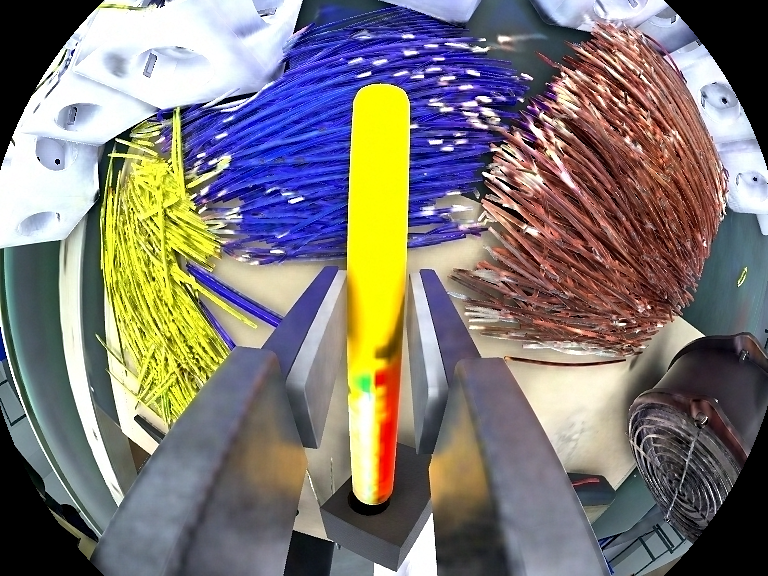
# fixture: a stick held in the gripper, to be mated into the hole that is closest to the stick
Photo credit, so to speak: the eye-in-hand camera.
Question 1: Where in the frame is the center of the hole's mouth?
[368, 499]
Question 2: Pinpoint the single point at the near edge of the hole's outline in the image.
[369, 515]
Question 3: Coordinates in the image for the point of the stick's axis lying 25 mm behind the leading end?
[373, 454]
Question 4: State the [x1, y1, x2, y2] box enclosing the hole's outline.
[347, 483, 390, 515]
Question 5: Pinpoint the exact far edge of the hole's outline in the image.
[368, 483]
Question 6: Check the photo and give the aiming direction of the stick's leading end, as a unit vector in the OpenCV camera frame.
[-0.03, 0.98, 0.18]
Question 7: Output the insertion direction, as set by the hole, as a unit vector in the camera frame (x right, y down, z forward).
[-0.02, 0.98, 0.20]
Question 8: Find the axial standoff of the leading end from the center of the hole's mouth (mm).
3 mm
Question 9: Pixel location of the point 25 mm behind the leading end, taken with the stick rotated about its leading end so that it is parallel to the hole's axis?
[372, 454]
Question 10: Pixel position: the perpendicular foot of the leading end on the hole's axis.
[368, 495]
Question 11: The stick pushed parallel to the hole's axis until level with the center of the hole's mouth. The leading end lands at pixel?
[372, 495]
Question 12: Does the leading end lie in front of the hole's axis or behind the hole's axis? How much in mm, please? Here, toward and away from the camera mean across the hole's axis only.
Behind, 2 mm
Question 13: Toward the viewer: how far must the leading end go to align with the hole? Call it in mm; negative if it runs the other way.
+2
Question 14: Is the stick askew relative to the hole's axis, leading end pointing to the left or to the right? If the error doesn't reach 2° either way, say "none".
none
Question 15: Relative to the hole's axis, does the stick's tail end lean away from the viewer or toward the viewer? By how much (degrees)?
Away, 1°
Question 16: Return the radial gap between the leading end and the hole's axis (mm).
3 mm
